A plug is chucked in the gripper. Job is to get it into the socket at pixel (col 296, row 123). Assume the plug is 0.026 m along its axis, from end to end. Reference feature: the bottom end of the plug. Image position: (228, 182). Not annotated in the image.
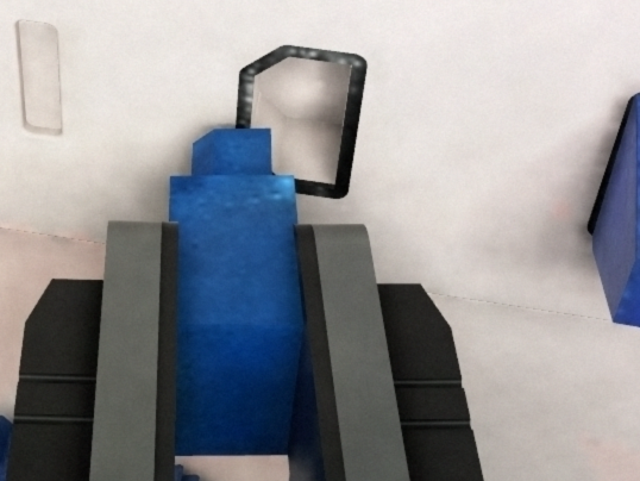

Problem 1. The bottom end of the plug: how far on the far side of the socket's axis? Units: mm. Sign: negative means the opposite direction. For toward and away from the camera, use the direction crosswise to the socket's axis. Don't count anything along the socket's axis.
8
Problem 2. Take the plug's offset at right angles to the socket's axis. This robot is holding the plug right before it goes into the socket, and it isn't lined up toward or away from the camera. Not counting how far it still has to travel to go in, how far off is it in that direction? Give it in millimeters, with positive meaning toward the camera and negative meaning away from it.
-8 mm
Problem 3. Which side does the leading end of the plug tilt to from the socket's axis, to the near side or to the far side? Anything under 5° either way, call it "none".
none
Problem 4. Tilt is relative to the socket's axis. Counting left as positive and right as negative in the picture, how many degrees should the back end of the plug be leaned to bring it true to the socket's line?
10°
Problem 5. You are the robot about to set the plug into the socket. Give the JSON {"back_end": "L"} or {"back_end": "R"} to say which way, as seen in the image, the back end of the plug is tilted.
{"back_end": "R"}
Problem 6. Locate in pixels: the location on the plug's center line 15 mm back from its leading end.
(232, 295)
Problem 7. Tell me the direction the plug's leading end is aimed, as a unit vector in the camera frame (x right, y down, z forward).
[0.00, -0.65, 0.76]
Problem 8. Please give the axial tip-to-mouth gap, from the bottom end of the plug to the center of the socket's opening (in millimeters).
3 mm
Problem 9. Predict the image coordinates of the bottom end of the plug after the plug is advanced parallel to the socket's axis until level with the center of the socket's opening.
(232, 165)
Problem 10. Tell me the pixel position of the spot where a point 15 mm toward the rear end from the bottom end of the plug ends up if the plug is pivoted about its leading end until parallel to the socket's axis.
(206, 293)
